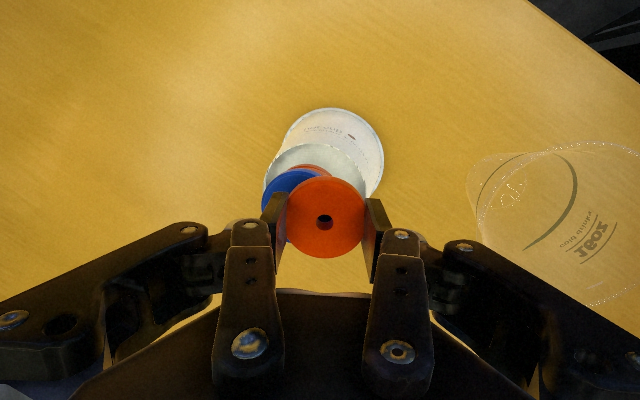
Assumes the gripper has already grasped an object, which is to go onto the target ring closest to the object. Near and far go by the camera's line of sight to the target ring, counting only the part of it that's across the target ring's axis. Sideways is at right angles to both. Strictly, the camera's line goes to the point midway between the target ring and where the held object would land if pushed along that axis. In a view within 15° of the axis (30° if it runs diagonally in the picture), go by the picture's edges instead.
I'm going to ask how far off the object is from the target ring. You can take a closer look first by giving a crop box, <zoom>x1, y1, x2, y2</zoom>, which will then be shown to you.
<zoom>240, 100, 500, 360</zoom>
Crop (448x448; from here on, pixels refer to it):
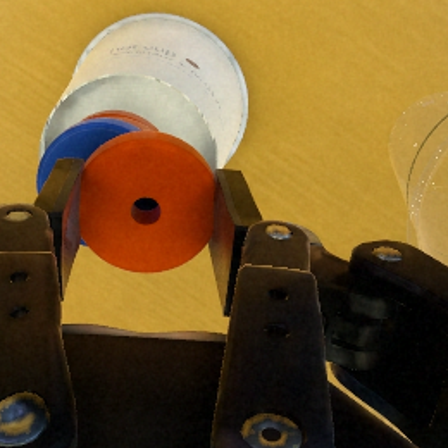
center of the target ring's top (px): (100, 189)
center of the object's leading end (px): (146, 195)
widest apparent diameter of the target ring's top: 133 px
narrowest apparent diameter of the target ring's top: 122 px
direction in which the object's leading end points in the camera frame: [0.03, -0.36, 0.93]
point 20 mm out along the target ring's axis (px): (85, 214)
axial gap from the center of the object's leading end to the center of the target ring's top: 5.1 mm
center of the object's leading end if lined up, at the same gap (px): (96, 195)
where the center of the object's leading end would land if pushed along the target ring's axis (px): (148, 189)
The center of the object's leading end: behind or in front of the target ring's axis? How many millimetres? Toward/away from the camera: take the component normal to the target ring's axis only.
6.0 mm in front
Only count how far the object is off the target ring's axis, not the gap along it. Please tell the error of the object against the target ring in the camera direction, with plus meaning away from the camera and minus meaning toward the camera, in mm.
-6.0 mm
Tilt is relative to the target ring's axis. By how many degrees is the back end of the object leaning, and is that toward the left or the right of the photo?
7°, toward the right.
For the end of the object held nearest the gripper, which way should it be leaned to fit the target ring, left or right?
left
